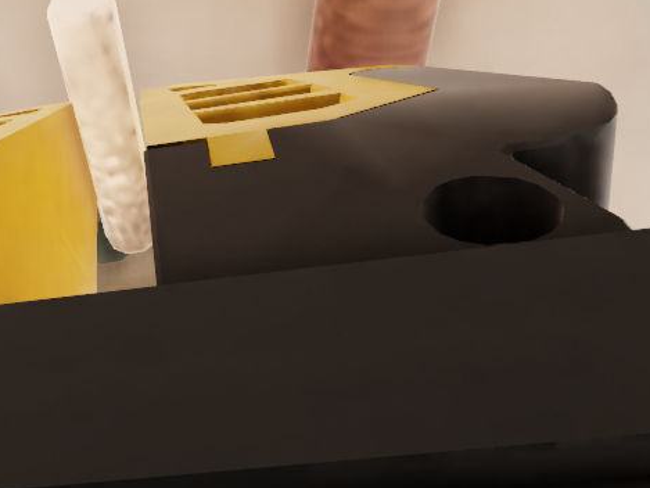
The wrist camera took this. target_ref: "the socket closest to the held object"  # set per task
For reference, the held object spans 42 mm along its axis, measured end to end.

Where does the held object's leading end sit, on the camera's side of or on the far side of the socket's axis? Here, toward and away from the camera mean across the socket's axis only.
Camera's side
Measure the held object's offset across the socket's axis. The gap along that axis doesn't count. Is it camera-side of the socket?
Yes.
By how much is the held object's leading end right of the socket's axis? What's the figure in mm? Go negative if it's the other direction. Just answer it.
3.7
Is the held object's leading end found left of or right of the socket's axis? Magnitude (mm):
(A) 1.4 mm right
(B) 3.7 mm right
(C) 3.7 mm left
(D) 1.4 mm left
B
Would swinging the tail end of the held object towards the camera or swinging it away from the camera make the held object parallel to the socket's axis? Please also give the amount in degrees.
7.0° away
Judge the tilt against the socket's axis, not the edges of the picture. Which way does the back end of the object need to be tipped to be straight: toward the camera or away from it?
The back end needs to be tipped away from the camera.
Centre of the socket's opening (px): (109, 240)
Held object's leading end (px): (134, 236)
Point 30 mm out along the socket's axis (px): (67, 73)
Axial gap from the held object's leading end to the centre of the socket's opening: 2.5 mm
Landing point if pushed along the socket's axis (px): (137, 249)
